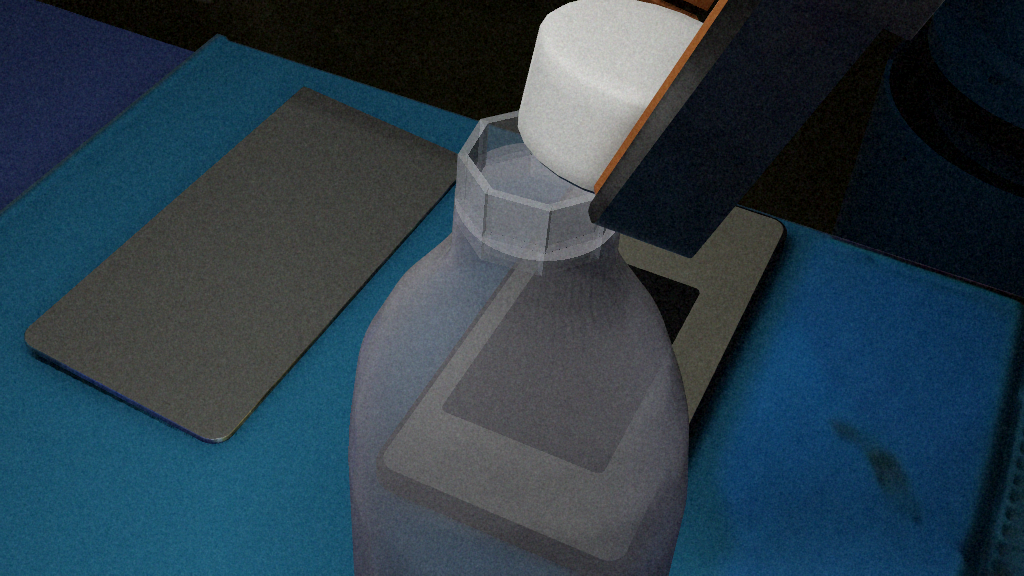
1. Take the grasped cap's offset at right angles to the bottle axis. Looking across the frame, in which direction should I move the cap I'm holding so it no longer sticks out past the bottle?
To the left.

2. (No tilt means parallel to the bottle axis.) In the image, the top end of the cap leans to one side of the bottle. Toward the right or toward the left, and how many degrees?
Toward the right, 8°

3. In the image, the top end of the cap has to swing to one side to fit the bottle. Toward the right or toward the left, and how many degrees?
Toward the left, 8°

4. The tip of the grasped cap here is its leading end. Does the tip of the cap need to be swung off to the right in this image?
Yes.

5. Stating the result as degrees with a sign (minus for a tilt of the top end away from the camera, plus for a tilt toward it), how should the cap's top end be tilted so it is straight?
+5°

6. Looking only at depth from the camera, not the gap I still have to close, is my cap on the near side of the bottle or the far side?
It's on the near side.
